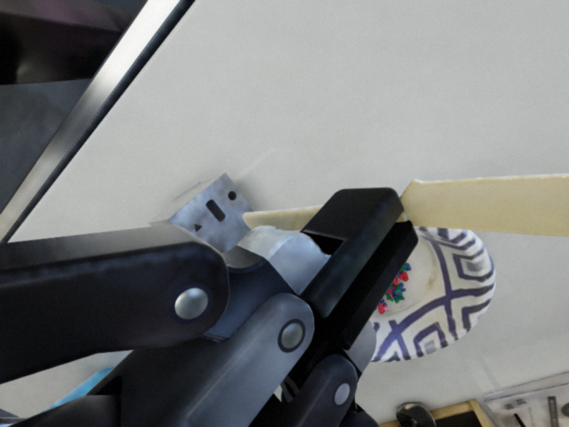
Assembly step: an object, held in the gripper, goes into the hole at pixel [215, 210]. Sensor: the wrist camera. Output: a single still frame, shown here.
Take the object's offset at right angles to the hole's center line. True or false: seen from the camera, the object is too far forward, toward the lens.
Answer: False
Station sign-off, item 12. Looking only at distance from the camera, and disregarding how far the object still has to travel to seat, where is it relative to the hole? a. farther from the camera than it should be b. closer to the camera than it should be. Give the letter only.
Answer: a
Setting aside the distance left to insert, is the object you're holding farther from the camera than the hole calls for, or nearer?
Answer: Farther
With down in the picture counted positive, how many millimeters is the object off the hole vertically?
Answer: 9 mm
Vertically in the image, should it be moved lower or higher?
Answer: Higher
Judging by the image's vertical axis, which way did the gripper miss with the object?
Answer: Down
